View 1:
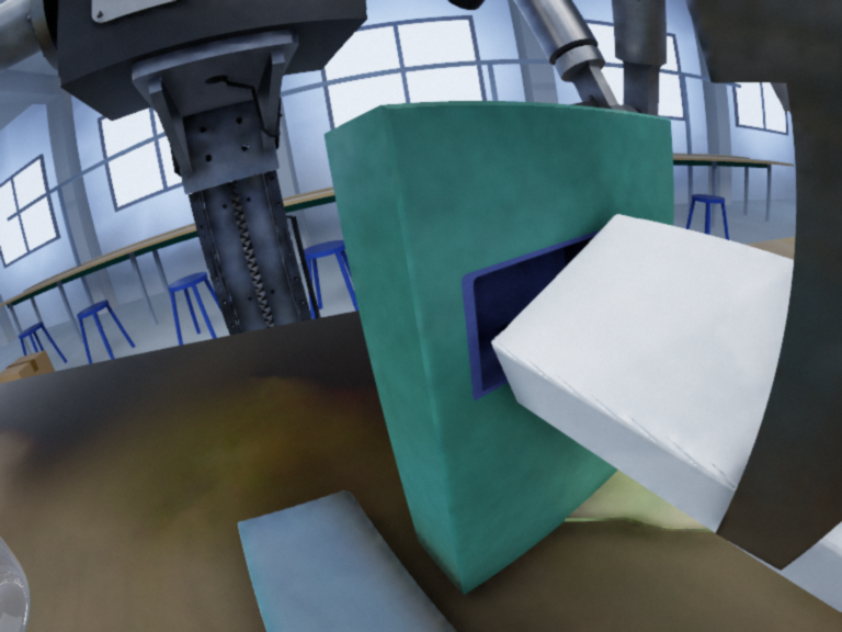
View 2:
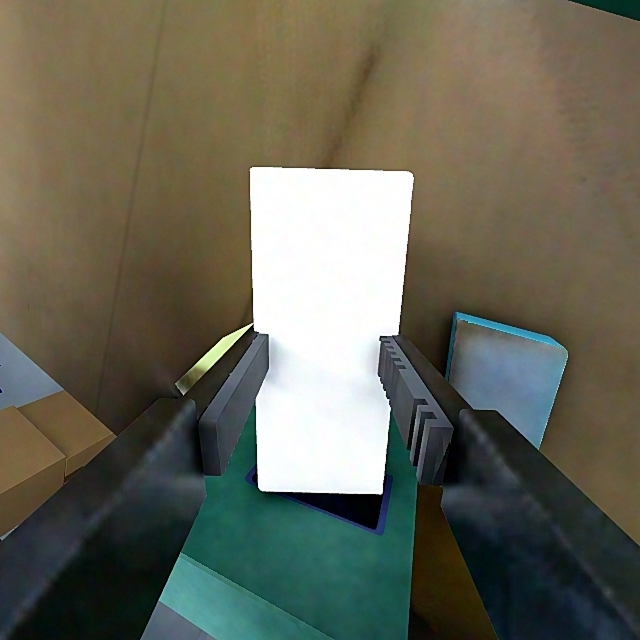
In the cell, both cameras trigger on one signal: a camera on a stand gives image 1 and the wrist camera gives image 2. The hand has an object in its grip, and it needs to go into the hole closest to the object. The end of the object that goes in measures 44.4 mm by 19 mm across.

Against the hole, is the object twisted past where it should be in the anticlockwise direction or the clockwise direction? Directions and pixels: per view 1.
anticlockwise

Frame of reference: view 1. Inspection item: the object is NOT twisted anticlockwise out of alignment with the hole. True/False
False

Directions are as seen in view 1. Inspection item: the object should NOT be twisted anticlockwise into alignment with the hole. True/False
True

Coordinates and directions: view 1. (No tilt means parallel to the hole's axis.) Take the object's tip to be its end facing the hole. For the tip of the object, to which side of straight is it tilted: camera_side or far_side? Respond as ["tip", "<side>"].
["tip", "camera_side"]

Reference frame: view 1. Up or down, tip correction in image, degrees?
Down 2°

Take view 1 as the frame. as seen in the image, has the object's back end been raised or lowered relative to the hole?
it's been lowered.
